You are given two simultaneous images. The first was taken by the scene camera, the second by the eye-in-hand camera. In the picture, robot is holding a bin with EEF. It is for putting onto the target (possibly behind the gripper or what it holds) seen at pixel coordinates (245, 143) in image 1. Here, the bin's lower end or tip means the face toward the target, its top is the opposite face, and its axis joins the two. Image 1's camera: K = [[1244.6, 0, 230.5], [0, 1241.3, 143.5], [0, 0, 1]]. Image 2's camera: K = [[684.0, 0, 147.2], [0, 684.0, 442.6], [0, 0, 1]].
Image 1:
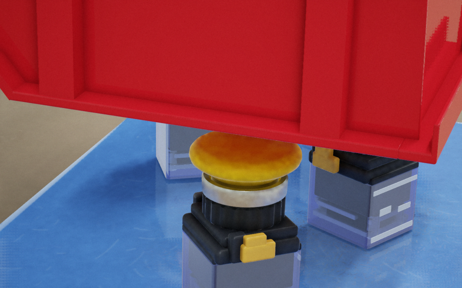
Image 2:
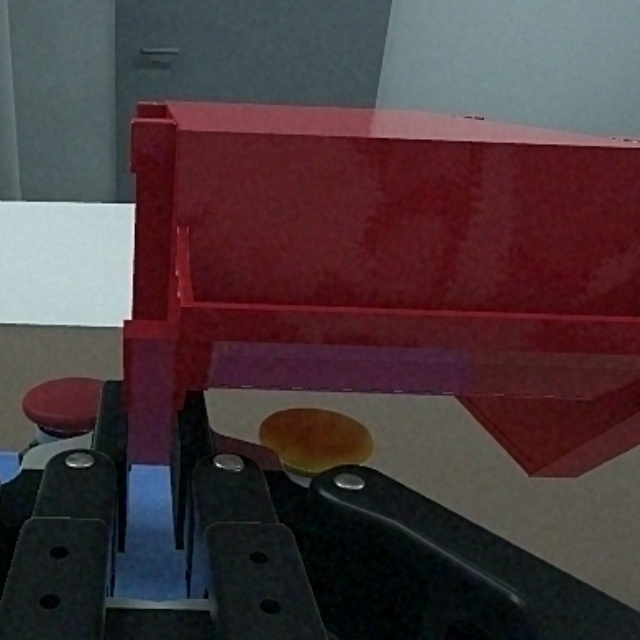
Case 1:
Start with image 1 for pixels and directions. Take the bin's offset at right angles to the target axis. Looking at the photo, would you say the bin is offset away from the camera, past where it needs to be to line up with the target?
Yes
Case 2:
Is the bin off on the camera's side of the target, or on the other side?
the other side
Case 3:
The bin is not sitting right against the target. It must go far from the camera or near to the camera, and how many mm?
Near to the camera, by 8.2 mm.
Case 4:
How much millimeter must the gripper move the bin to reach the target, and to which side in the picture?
5.3 mm to the left
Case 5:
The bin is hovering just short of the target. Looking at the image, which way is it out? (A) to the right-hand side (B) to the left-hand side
A
